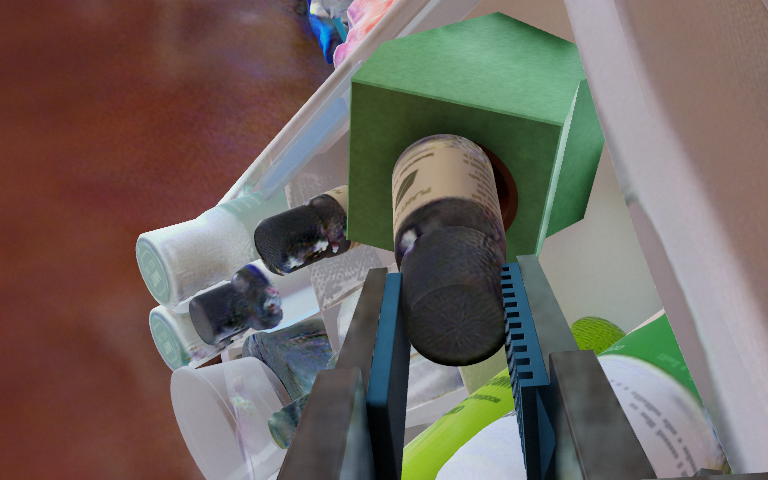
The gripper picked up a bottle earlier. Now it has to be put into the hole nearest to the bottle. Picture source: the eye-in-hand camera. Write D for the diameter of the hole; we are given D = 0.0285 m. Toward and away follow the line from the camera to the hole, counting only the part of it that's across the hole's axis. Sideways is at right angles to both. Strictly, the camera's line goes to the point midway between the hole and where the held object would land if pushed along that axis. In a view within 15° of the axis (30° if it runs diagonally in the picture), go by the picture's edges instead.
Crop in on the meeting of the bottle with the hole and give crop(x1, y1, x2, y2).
crop(190, 0, 640, 450)
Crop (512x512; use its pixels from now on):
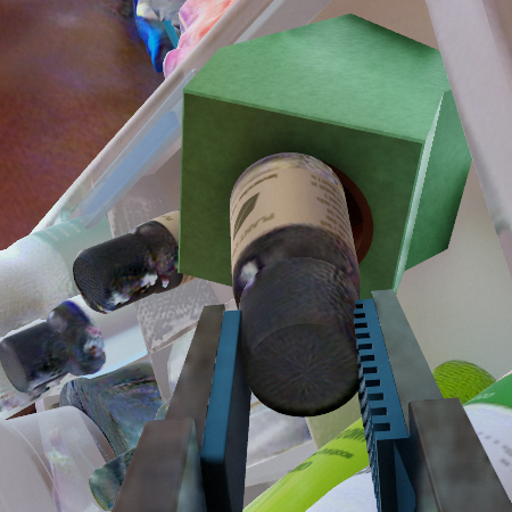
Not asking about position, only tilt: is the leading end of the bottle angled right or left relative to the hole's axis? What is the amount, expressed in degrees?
left, 16 deg
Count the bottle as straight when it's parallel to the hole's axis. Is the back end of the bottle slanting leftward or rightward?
It slants rightward.
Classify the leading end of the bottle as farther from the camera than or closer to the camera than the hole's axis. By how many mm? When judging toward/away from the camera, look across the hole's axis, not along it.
closer, 7.3 mm
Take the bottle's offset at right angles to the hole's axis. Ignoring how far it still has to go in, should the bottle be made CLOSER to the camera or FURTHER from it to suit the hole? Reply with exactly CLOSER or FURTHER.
FURTHER
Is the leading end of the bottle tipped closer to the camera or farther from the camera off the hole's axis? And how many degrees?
farther, 12 deg
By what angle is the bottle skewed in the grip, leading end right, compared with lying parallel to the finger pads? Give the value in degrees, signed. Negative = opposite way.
-2
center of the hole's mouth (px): (299,220)
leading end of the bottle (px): (287,202)
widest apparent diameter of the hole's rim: 129 px
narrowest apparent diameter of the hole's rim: 104 px
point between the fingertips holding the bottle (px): (302,345)
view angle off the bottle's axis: 28 deg
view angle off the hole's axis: 36 deg
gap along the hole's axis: 6.4 mm
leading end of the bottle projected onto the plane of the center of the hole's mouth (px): (295,187)
